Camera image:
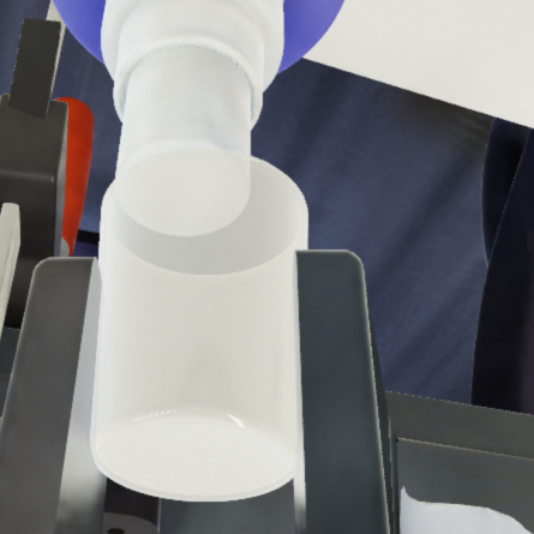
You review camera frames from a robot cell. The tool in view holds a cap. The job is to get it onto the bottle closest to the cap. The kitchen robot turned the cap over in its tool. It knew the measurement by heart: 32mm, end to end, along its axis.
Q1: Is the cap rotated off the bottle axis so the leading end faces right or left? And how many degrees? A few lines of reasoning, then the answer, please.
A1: Leading end at (204, 218)
30 mm back along its center line: (195, 451)
If it were straight, that would be at (196, 438)
The difference has a component of 0.2 px right
At about 10.07 px/mm, that's 0.2 / 10.07 = 0.0 mm
Its tail end leans asin(0.0 / 30) = 0° that way
Answer: 0°
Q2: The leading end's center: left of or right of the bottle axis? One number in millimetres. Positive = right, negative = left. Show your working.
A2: Leading end at (204, 218), bottle at (181, 193)
Gap along the axis ≈ 7.1 mm
Pushed straight on, it lands at (205, 177)
Its miss has a component of 22.8 px right
Scale that way ≈ 7.97 px/mm
Offset = 22.8 / 7.97 = 2.9 mm
Answer: 2.9
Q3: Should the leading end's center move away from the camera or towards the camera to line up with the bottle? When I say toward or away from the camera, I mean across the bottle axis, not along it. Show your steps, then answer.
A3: Leading end at (204, 218), bottle at (181, 193)
Gap along the axis ≈ 7.1 mm
Pushed straight on, it lands at (205, 177)
Its miss has a component of 16.9 px towards the camera
Scale that way ≈ 5.78 px/mm
Offset = 16.9 / 5.78 = 2.9 mm
Answer: away
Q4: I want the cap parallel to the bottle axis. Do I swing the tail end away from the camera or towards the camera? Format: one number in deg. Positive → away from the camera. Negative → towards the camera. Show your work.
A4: If it were straight, the cap would be seen about 46° from end-on
It's seen about 51° from end-on
Its tail end leans 51 - 46 = 5° away from the camera, so its leading end points towards the camera
Answer: -5
